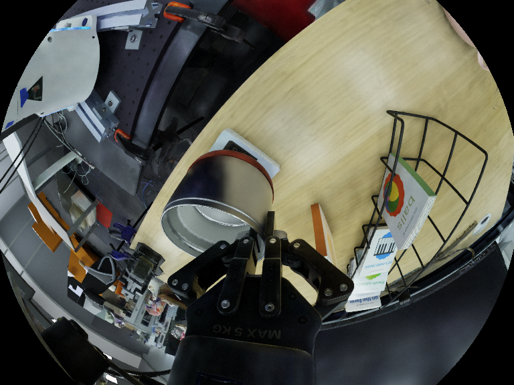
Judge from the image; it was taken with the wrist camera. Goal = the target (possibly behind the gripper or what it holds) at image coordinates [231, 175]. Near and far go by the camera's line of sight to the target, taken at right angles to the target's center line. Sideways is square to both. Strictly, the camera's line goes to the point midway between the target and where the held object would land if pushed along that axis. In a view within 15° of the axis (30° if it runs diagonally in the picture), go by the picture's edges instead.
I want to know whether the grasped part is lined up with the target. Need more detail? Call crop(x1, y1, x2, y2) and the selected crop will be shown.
crop(160, 110, 330, 280)
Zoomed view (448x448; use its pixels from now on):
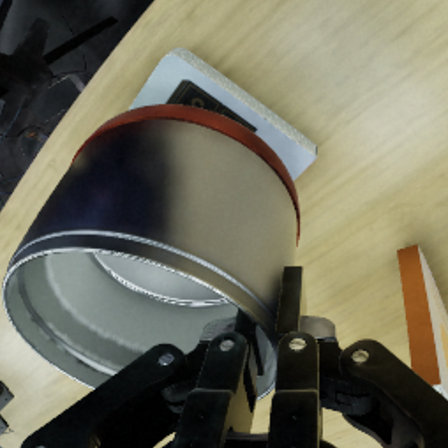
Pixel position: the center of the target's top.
(189, 171)
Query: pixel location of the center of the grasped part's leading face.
(184, 201)
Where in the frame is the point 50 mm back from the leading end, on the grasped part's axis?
(157, 278)
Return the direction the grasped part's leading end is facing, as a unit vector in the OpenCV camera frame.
[0.13, -0.68, 0.72]
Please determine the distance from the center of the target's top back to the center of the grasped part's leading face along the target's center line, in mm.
19.5 mm
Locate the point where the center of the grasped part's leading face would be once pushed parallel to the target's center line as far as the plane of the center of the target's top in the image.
(194, 180)
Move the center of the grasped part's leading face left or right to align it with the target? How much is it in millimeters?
left, 4.5 mm
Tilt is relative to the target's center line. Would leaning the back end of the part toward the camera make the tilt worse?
No
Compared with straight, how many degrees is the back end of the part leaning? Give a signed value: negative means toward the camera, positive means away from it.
+5.8°
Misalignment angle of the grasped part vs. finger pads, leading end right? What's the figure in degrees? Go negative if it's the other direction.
2.5
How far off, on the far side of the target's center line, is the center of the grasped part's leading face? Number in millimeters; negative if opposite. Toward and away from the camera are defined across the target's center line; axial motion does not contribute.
4.2
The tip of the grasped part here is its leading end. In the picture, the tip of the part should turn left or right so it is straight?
right
